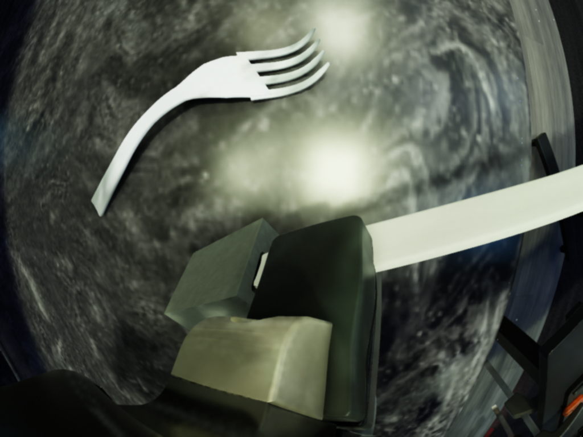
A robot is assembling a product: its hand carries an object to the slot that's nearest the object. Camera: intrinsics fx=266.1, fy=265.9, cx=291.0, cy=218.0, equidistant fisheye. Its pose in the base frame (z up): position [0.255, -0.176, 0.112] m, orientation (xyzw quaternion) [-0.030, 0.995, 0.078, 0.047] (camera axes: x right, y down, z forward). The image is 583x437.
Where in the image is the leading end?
(261, 272)

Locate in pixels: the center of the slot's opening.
(261, 273)

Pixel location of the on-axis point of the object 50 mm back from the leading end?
(476, 223)

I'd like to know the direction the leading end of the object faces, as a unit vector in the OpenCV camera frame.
[-0.85, 0.25, 0.46]

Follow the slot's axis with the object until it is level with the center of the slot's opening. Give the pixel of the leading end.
(246, 277)

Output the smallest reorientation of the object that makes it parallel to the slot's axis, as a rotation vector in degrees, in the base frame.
[2, 2, 7]

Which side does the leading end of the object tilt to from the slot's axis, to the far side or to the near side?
Near side

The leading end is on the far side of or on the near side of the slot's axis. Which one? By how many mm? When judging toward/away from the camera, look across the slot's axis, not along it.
Near side, 6.2 mm

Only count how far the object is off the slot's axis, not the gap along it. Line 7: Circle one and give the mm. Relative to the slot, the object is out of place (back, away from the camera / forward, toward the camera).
Forward, toward the camera, 6.2 mm

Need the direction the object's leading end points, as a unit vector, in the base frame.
[0.87, 0.37, -0.33]

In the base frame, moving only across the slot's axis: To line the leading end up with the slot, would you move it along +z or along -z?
-z

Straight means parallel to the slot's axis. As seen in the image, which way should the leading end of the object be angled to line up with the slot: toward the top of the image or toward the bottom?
bottom

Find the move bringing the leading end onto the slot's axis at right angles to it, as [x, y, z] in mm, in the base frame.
[-2.8, 0.6, -5.5]
